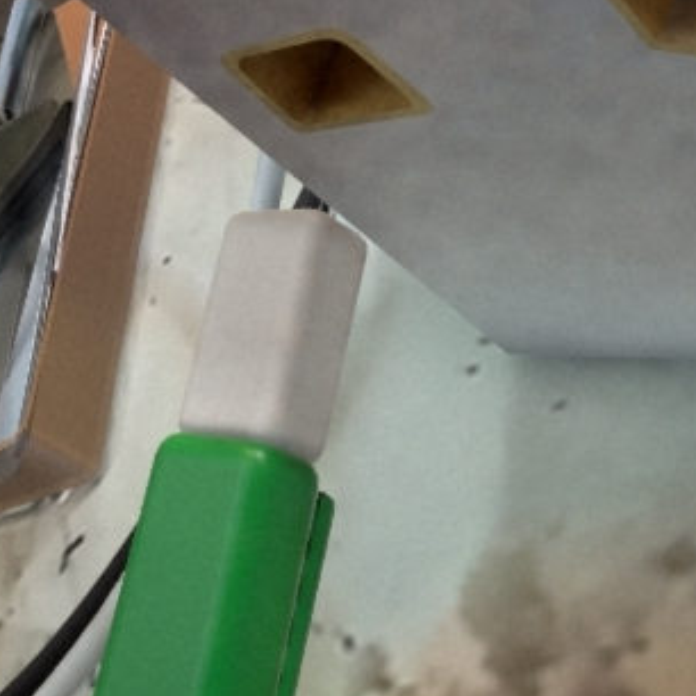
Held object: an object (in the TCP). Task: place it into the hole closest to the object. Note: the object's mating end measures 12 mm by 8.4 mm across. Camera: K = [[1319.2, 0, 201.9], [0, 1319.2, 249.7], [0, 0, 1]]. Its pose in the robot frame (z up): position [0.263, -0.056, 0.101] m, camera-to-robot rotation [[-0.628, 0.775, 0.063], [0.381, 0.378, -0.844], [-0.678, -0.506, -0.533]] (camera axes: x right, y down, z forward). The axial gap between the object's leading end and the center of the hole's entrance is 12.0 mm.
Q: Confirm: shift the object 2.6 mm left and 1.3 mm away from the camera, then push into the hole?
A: Not yet. Swing the object's rear end 9° left and 6° toward the camera, pivoting on its leading end. Turn it 6° counterclockwise, as seen from its rear end. Then make that move, and guide it straight in.
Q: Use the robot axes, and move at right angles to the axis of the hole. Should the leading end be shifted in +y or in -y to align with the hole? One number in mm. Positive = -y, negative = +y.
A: 2.3
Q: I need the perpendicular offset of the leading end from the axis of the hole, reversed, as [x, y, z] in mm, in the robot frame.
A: [1.2, -2.3, 1.3]
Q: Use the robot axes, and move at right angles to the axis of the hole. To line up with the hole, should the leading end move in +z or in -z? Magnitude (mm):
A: +z, 1.3 mm
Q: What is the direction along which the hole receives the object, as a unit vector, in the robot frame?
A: [-0.88, -0.48, 0.00]
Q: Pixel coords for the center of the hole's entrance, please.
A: [319, 83]
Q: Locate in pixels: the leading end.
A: [299, 221]
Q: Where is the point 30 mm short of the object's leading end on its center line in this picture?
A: [204, 631]
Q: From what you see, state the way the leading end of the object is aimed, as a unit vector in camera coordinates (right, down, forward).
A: [0.24, -0.94, 0.24]
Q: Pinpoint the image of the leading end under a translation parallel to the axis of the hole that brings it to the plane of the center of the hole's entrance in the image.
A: [353, 88]
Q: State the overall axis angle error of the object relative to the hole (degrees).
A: 11°
